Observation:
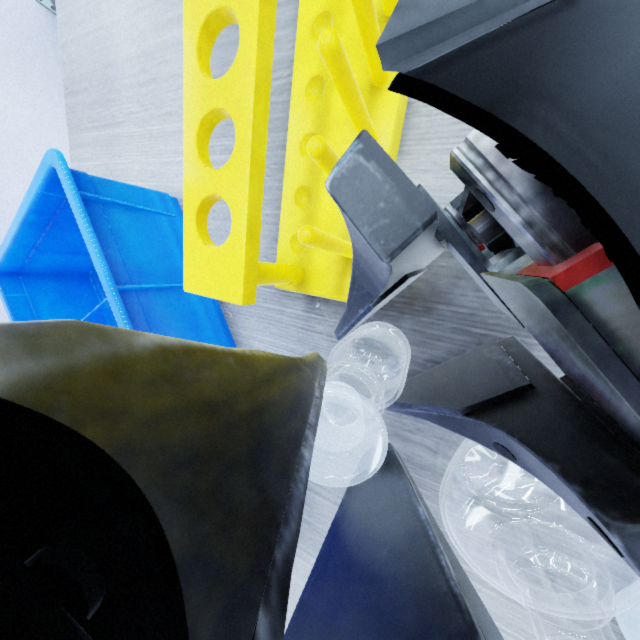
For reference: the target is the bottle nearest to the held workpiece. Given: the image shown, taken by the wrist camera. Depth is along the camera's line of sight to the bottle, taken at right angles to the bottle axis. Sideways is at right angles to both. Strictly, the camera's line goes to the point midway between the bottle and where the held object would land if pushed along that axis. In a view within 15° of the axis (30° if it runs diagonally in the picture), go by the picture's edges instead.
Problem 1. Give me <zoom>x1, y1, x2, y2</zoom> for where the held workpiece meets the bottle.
<zoom>270, 340, 400, 470</zoom>
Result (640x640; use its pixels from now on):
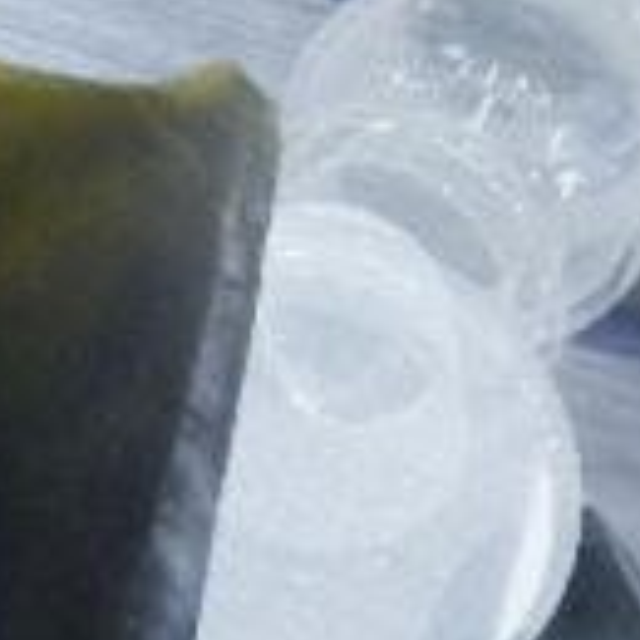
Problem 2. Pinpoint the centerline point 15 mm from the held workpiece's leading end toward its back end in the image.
(305, 425)
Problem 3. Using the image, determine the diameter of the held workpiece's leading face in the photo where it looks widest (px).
252
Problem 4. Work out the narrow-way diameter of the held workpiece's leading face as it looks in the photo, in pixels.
219
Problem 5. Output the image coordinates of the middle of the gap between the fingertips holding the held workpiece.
(281, 417)
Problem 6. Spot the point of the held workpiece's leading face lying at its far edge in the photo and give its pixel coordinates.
(270, 406)
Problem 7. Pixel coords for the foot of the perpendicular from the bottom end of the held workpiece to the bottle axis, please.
(353, 325)
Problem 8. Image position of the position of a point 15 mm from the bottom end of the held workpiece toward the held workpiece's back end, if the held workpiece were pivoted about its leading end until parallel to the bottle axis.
(260, 412)
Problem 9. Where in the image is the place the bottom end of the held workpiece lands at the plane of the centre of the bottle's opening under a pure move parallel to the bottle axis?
(353, 282)
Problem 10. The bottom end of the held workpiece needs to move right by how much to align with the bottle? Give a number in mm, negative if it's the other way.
2.0
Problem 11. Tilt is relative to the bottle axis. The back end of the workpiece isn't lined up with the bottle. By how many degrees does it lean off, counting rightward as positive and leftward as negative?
+12°
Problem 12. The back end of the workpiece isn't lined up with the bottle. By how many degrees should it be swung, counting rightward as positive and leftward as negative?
-12°
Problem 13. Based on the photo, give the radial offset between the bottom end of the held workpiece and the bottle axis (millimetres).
2.2
